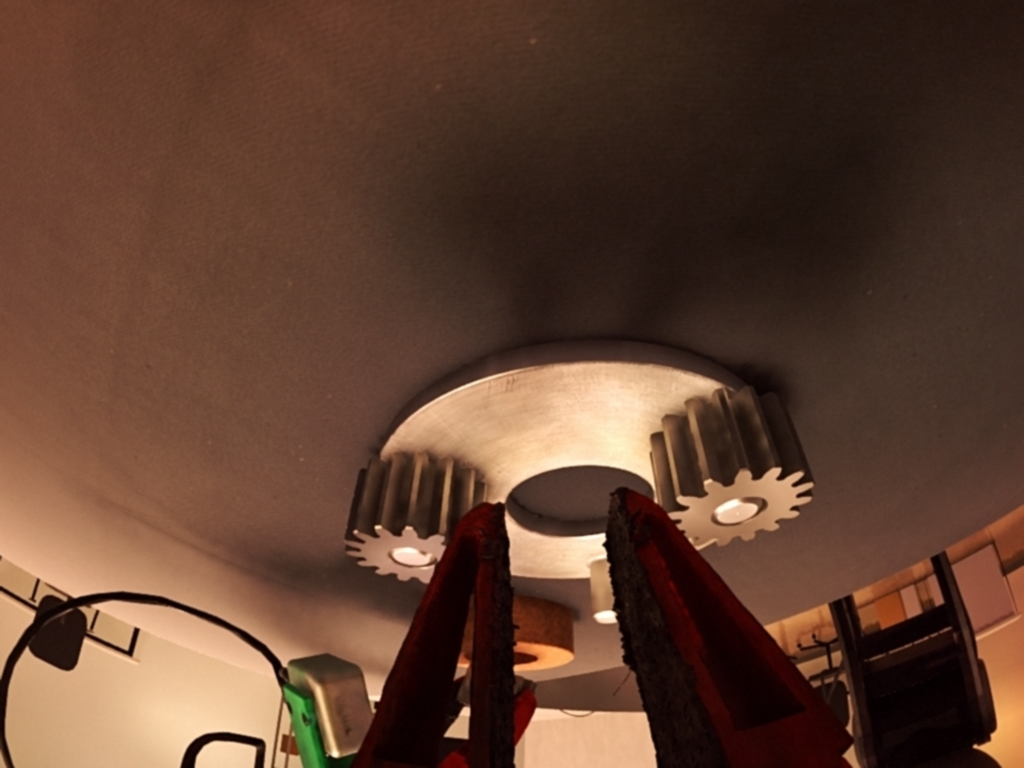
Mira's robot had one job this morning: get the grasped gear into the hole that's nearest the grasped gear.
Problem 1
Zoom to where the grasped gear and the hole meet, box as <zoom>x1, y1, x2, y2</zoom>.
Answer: <zoom>430, 600, 560, 730</zoom>
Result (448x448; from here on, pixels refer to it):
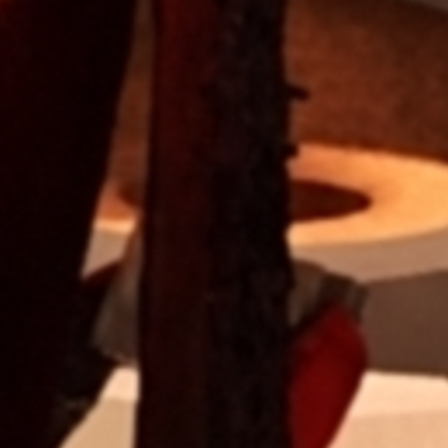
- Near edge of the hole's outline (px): (245, 174)
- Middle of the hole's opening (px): (244, 201)
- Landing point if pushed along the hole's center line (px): (254, 203)
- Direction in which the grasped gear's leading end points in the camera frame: [0.31, -0.73, 0.61]
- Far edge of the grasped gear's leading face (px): (254, 268)
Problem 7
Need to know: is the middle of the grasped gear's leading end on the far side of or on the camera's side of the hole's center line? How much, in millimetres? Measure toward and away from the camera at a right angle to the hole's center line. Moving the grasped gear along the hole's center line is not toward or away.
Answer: Unclear from this view: probably between 9 mm to the camera's side and 5 mm to the far side. A closer look or another angle would help.
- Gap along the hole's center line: 10 mm
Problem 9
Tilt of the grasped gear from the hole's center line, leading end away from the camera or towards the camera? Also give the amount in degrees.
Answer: 3° towards
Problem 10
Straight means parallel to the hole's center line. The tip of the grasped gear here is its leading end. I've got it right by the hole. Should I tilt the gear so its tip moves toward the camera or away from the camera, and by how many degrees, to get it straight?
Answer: Tip away from the camera, 3°
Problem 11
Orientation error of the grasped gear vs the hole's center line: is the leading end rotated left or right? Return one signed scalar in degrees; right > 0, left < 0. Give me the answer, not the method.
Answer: 17
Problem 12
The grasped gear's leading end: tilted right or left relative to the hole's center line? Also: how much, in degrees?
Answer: 17° right
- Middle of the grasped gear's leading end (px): (253, 255)
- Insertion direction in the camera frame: [0.02, -0.73, 0.68]
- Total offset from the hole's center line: 2 mm
